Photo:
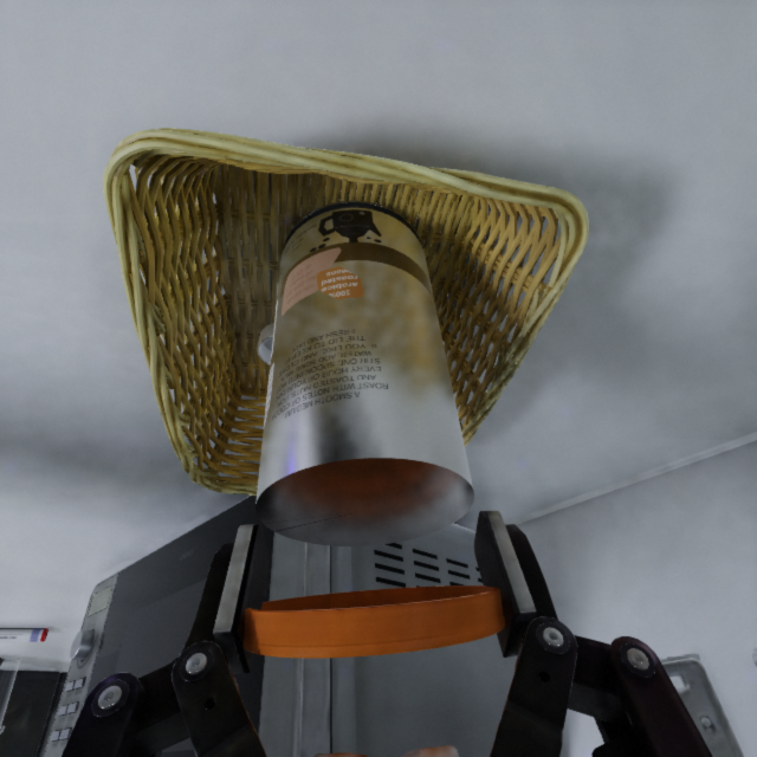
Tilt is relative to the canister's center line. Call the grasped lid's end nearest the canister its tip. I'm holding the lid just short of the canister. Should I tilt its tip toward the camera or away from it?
Away from the camera.

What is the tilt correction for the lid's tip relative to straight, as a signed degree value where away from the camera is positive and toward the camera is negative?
+16°

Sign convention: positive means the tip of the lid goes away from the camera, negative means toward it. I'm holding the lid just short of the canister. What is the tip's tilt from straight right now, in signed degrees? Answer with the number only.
-16

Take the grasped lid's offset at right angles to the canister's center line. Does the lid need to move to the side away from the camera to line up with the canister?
No

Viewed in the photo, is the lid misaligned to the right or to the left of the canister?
Right

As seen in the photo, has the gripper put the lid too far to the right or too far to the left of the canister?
It has put it too far to the right.
